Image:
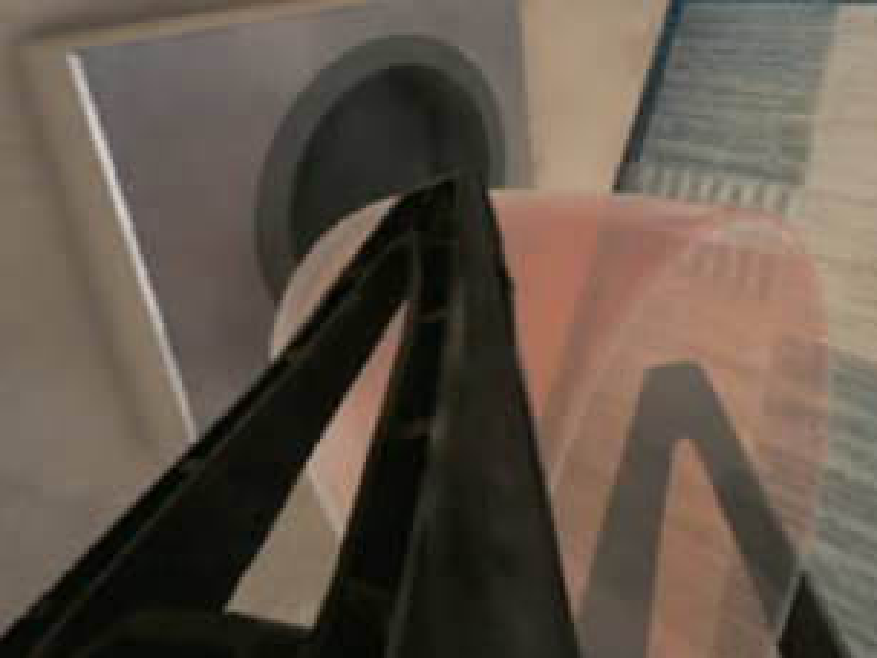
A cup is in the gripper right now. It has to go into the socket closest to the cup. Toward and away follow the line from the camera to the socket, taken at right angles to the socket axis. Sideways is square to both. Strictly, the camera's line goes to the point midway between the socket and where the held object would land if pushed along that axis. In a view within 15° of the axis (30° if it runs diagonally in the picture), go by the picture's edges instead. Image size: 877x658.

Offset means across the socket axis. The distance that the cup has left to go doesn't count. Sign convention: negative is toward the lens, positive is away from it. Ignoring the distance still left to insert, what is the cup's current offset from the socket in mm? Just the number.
-2.5

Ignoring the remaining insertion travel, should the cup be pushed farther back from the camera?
Yes.

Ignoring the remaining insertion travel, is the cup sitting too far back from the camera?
No.

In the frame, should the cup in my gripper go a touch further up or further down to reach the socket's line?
up

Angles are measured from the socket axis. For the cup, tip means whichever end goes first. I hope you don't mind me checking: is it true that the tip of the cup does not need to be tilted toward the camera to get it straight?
No
